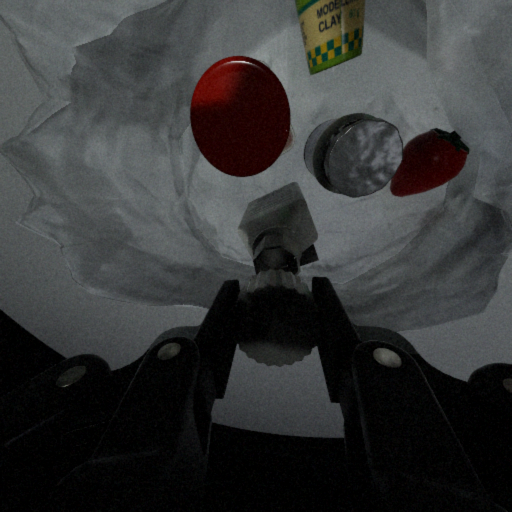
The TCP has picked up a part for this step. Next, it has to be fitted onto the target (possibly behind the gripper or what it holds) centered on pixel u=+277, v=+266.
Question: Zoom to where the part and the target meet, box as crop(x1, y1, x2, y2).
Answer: crop(170, 180, 370, 380)
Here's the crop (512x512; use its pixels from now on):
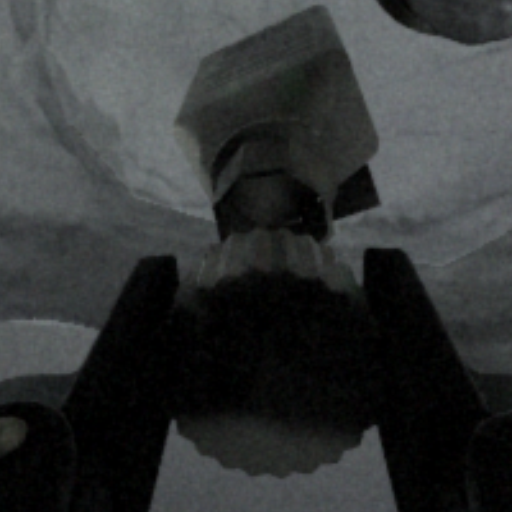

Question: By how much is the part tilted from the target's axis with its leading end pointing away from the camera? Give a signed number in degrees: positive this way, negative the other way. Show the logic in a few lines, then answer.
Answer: Leading end at (269, 319)
10 mm back along its center line: (269, 347)
If it were straight, that would be at (268, 364)
The difference has a component of 14.4 px toward the camera
At about 4.61 px/mm, that's 14.4 / 4.61 = 3.1 mm
Its rear end leans asin(3.1 / 10) = 18° that way, so its leading end points away from the camera
So: +18

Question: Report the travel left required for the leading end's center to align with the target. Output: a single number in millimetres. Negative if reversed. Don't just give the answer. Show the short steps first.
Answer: Leading end at (269, 319), target at (274, 221)
Gap along the axis ≈ 30.7 mm
Pushed straight on, it lands at (270, 221)
Its miss has a component of 3.0 px left
Scale that way ≈ 4.54 px/mm
Offset = 3.0 / 4.54 = 0.7 mm
So: -0.7

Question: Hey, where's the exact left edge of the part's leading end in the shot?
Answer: (174, 316)

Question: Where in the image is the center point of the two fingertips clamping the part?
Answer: (269, 299)
